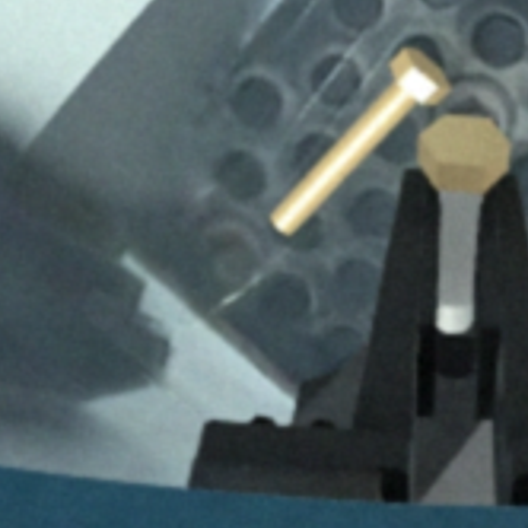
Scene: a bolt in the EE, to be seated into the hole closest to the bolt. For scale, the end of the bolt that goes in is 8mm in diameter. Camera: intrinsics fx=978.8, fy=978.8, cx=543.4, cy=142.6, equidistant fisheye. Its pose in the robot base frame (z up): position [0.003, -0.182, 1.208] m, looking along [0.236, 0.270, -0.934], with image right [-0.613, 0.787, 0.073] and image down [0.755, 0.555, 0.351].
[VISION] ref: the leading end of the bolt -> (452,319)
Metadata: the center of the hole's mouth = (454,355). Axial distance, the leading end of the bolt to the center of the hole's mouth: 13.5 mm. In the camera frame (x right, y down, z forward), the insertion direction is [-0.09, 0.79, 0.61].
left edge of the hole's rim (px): (425,354)
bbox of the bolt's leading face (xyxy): [433, 305, 472, 334]
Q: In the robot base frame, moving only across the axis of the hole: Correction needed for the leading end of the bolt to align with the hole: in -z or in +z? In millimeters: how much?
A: -z, 1.7 mm
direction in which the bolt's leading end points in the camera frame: [-0.10, 0.79, 0.60]
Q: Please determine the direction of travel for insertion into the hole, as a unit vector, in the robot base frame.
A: [0.79, 0.53, -0.30]
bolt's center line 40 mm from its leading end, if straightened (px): (458,167)
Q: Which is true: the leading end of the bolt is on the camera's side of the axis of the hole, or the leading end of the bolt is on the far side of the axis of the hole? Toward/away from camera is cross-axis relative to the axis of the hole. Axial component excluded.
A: camera's side
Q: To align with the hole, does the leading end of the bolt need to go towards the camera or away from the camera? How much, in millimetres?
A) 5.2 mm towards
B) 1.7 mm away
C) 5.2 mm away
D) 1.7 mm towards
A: B
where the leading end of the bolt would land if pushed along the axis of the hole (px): (451,361)
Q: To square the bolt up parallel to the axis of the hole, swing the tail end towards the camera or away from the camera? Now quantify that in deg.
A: 0°
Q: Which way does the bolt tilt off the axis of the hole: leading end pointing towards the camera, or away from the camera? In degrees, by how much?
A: 0°
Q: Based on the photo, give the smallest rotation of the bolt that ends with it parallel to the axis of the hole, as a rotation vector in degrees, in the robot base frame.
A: [0, 1, 1]
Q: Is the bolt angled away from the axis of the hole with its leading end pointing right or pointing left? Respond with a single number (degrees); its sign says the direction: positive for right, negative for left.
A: -1
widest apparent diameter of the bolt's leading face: 39 px
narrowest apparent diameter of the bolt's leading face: 29 px
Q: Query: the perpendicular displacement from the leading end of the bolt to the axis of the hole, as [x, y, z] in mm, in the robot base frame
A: [-0.8, 0.3, -1.7]
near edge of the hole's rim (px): (454,378)
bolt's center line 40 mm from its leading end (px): (462,166)
